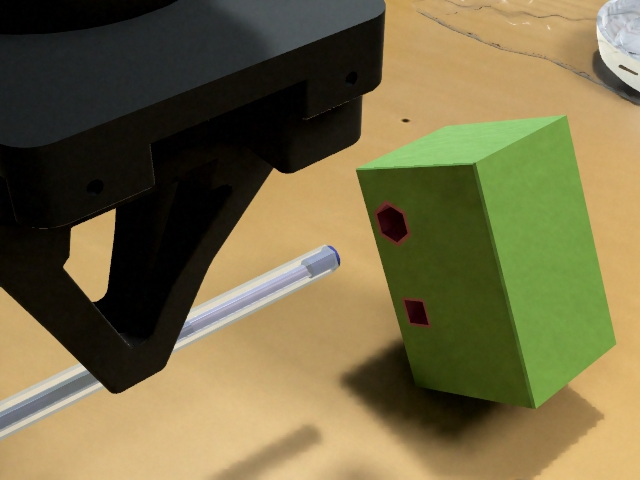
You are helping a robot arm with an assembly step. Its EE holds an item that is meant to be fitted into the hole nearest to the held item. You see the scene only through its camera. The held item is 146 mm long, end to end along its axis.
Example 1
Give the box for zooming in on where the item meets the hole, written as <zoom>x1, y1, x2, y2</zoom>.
<zoom>240, 150, 490, 400</zoom>
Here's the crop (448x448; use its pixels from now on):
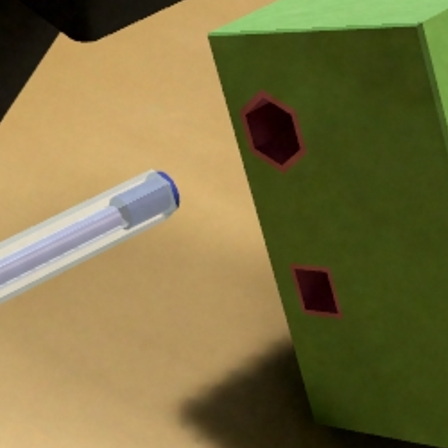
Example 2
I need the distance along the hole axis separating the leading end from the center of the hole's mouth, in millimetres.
21.5 mm
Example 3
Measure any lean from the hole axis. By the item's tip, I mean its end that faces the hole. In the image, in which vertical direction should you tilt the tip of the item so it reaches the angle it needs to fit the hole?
Up
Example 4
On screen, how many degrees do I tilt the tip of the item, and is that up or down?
2°, up
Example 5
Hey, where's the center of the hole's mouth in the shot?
(272, 131)
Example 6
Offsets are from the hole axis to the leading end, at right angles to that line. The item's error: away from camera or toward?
Away from the camera.
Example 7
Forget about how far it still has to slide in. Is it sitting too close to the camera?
No
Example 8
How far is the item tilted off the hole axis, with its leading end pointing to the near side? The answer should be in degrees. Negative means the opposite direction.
4
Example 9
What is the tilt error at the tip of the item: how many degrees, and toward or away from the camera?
4° toward the camera
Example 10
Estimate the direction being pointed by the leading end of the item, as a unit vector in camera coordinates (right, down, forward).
[0.77, -0.37, 0.52]
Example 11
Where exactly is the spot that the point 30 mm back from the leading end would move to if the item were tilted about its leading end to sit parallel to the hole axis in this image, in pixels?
(13, 269)
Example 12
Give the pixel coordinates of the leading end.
(166, 187)
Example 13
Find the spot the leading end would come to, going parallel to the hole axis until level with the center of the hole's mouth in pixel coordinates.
(263, 135)
